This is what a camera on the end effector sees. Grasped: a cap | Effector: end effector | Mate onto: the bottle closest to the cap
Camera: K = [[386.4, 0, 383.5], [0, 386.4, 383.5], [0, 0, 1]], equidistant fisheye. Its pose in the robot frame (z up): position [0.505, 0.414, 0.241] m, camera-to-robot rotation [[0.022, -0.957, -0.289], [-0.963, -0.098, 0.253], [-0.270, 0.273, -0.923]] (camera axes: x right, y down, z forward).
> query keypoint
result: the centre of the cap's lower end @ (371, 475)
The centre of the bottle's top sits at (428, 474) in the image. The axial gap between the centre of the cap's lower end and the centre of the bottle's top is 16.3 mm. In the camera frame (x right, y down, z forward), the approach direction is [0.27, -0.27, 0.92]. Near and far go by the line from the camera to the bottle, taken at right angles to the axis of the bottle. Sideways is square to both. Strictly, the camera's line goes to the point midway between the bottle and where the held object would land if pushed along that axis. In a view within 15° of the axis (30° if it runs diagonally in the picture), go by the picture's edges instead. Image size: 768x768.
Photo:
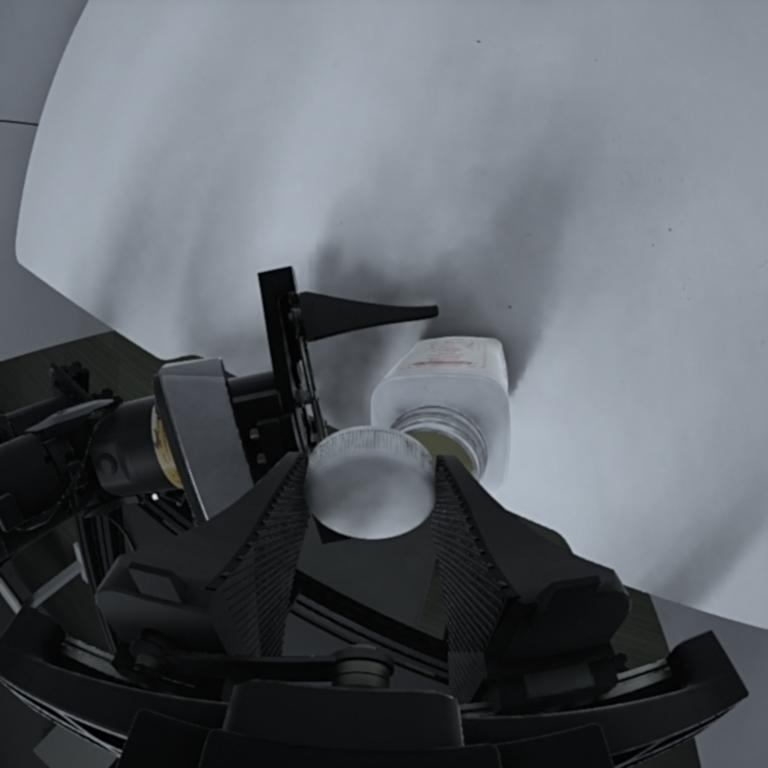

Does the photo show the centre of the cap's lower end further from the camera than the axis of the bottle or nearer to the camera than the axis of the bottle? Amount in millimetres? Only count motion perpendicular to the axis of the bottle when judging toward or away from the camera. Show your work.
Leading end at (371, 475), bottle at (428, 474)
Gap along the axis ≈ 16.3 mm
Pushed straight on, it lands at (385, 452)
Its miss has a component of 1.2 px nearer to the camera
Scale that way ≈ 2.46 px/mm
Offset = 1.2 / 2.46 = 0.5 mm
=> 0.5 mm nearer

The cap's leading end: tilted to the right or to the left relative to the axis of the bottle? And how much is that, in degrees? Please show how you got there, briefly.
Leading end at (371, 475)
10 mm back along its center line: (370, 498)
If it were straight, that would be at (360, 491)
The difference has a component of 11.3 px to the right
At about 3.41 px/mm, that's 11.3 / 3.41 = 3.3 mm
Its back end leans asin(3.3 / 10) = 19° that way, so its leading end points to the left
=> 19° left

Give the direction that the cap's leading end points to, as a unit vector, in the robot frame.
[0.25, 0.26, -0.93]

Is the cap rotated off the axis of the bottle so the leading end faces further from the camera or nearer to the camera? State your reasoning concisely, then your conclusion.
Leading end at (371, 475)
10 mm back along its center line: (370, 498)
If it were straight, that would be at (360, 491)
The difference has a component of 4.0 px further from the camera
At about 2.69 px/mm, that's 4.0 / 2.69 = 1.5 mm
Its back end leans asin(1.5 / 10) = 9° that way, so its leading end points nearer to the camera
=> Nearer

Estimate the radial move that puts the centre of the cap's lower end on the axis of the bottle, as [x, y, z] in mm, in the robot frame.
[-6.1, -15.7, 0.0]

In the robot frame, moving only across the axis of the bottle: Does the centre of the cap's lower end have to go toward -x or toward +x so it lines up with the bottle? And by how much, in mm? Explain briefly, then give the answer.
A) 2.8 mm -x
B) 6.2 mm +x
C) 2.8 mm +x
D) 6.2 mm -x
Move to the right ≈ 16.9 mm, along [-0.34, -0.94, 0.00]
Move further from the camera ≈ 0.5 mm, along [-0.94, 0.34, 0.00]
x: 16.9 × -0.34 + 0.5 × -0.94 = -6.2 mm
=> D

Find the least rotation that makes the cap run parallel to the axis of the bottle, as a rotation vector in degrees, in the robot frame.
[-15, 15, 0]

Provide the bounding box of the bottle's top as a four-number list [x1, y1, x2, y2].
[379, 427, 479, 515]

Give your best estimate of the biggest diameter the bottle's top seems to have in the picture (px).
101

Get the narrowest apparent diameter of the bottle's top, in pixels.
87
